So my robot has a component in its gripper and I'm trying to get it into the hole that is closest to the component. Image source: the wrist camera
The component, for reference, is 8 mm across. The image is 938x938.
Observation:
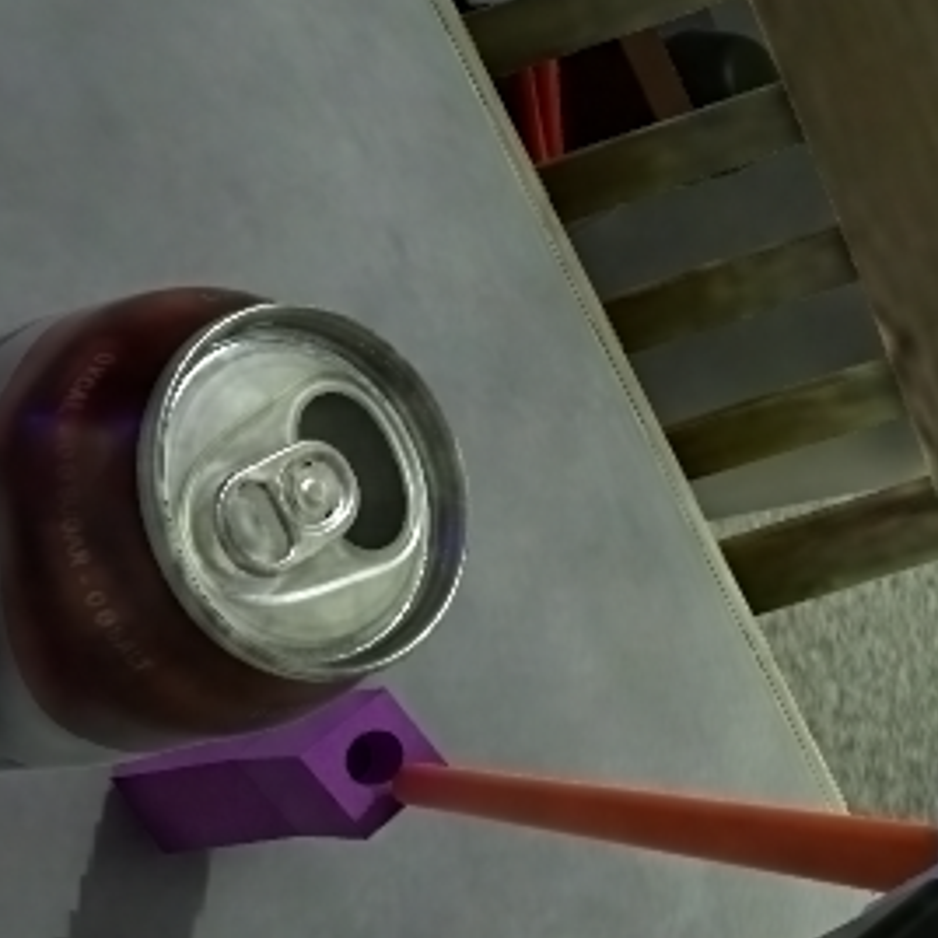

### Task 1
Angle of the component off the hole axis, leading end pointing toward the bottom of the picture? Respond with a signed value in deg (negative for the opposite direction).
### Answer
-3
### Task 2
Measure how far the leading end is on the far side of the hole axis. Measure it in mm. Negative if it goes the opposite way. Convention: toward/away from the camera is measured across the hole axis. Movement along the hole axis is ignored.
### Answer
5.9
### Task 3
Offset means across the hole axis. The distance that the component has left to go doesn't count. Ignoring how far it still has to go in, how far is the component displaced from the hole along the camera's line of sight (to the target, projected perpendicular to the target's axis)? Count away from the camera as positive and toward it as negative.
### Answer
+5.9 mm
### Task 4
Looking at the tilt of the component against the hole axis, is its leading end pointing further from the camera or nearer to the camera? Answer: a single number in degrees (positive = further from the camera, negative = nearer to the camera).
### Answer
5
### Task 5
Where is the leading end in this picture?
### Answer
x=413, y=784
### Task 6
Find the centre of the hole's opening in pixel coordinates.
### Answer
x=375, y=758
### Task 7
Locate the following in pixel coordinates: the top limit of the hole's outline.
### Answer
x=377, y=729
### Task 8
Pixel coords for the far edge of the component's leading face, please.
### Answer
x=435, y=783
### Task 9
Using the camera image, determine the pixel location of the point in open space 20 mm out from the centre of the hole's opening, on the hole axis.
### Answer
x=422, y=756
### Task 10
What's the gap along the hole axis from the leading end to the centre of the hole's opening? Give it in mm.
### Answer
4.0 mm
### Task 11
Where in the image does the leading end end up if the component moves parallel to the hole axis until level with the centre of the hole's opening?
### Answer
x=404, y=784
